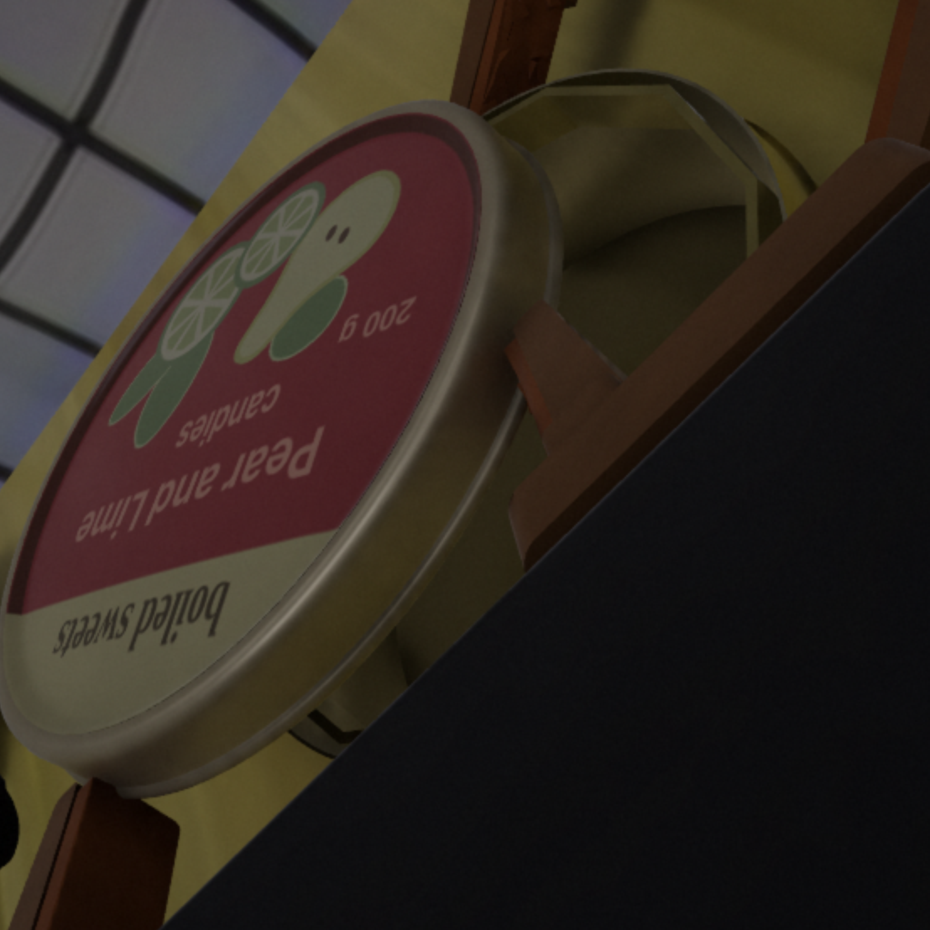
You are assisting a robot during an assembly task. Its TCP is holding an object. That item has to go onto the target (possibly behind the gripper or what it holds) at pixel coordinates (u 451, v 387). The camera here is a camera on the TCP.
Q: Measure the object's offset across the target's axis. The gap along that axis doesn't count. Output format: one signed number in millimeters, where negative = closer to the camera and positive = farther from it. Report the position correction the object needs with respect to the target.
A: -16

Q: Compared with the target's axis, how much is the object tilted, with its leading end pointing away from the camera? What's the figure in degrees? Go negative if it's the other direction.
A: -5

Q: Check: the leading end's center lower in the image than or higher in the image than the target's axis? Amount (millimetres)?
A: lower, 17 mm

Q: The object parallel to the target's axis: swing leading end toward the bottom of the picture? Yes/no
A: no

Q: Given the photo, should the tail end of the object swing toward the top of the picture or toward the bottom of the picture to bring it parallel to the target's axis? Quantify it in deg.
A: down, 6°

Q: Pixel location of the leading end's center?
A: (276, 435)

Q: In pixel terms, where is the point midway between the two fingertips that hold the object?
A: (328, 605)

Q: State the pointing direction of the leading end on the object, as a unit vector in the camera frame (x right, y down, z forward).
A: [0.68, 0.51, 0.52]

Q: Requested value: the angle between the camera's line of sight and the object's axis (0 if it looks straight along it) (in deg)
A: 65°

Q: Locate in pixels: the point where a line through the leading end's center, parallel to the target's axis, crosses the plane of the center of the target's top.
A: (330, 463)

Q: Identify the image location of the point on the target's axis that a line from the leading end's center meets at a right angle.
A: (397, 354)
